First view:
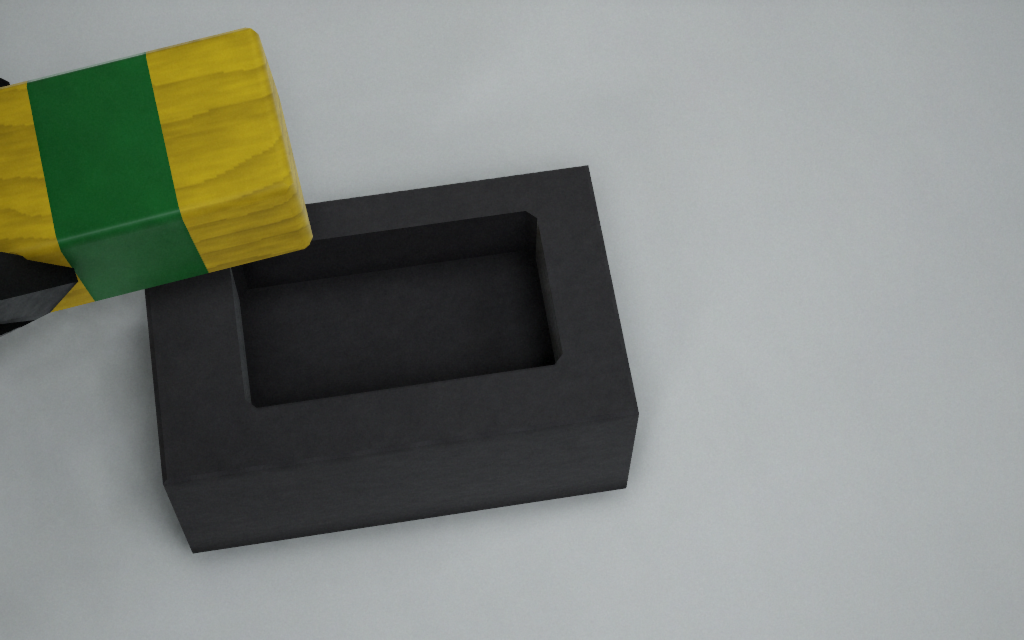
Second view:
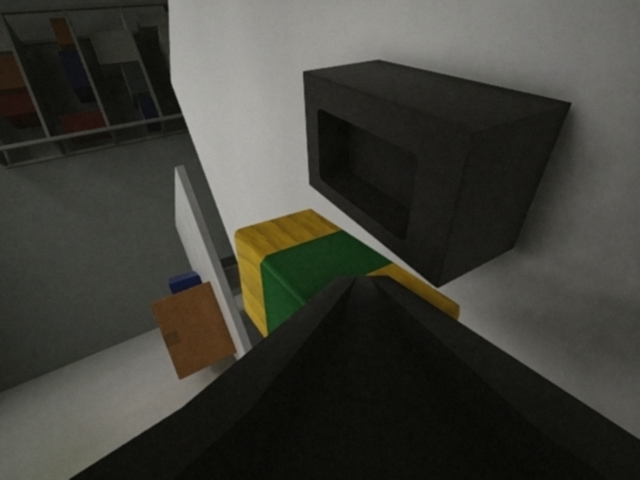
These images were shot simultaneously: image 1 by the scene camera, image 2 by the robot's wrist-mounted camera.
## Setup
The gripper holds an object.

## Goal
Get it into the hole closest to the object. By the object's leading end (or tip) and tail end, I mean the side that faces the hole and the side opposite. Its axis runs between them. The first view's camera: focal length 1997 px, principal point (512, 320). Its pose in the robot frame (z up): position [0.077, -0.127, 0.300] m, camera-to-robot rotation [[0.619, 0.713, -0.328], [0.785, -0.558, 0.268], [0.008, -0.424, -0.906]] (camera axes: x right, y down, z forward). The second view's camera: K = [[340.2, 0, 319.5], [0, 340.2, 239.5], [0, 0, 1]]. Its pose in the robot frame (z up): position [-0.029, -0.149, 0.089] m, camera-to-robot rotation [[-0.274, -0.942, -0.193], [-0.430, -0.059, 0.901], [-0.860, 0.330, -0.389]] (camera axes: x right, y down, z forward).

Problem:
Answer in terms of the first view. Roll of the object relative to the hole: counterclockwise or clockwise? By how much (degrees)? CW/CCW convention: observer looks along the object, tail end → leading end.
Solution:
counterclockwise, 5.2°
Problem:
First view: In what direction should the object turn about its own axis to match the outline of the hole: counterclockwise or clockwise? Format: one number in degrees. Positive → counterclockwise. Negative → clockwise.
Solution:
-5.2
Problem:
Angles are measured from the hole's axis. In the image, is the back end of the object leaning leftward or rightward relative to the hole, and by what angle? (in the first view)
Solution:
Leftward, 3.7°
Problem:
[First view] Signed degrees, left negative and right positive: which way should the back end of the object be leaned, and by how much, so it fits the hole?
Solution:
+3.7°
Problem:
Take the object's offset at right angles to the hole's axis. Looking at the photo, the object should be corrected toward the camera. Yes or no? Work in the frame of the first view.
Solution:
Yes
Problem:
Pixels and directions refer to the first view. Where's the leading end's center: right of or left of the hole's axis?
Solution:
left
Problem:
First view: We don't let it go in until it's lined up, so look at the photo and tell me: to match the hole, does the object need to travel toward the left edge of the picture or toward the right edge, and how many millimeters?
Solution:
Toward the right edge, 32.9 mm
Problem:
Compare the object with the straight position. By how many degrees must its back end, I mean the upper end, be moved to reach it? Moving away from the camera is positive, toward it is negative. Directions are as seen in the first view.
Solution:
+5.0°
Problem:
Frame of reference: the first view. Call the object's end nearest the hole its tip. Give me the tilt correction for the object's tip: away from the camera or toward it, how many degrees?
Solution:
Toward the camera, 5.0°
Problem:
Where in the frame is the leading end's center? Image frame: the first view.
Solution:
(137, 209)
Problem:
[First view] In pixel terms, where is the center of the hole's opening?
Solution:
(394, 307)
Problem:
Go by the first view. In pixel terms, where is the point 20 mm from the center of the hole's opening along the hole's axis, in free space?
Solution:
(387, 245)
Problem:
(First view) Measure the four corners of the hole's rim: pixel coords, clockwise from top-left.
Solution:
(228, 252), (535, 209), (564, 363), (246, 409)
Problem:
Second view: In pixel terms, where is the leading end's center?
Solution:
(367, 289)
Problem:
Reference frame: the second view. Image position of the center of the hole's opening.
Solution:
(357, 170)
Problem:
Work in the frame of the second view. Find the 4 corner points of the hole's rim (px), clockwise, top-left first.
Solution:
(317, 107), (419, 155), (405, 243), (319, 178)
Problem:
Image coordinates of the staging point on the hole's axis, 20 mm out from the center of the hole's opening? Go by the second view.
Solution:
(299, 187)
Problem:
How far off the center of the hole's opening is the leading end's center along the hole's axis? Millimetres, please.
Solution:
21.1 mm
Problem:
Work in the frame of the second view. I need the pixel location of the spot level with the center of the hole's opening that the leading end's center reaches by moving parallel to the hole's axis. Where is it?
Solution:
(435, 257)
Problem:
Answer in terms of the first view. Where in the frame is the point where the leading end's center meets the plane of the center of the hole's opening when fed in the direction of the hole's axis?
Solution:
(159, 276)
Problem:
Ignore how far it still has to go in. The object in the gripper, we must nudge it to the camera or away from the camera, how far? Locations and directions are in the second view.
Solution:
Away from the camera, 18.9 mm.
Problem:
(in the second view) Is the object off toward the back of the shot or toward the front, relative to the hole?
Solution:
Toward the front
